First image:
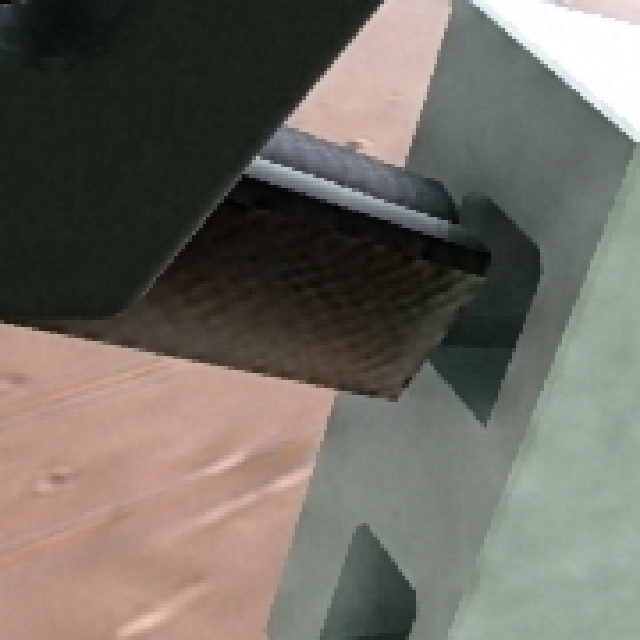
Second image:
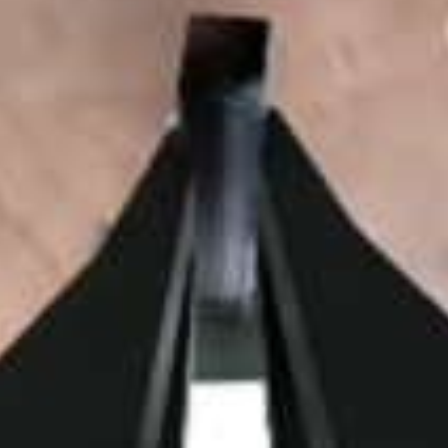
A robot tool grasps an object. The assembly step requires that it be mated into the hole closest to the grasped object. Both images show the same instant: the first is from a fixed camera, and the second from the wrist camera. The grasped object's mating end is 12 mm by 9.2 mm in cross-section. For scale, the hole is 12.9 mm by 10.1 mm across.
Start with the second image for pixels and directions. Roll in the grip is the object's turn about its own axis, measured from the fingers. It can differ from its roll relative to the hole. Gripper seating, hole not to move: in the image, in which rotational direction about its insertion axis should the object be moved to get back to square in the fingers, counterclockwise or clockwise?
Counterclockwise

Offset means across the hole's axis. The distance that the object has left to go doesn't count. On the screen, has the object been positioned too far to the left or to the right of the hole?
It has been positioned too far to the right.

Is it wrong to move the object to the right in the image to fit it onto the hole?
Yes

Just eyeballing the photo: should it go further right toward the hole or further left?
It should go further left.

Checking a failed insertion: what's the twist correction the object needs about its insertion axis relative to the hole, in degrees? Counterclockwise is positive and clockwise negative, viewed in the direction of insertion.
8°

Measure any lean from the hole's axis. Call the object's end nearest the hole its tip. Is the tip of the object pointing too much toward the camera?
No

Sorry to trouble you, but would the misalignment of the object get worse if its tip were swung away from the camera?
Yes

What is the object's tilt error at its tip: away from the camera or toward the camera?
The tip is off by 14° away from the camera.
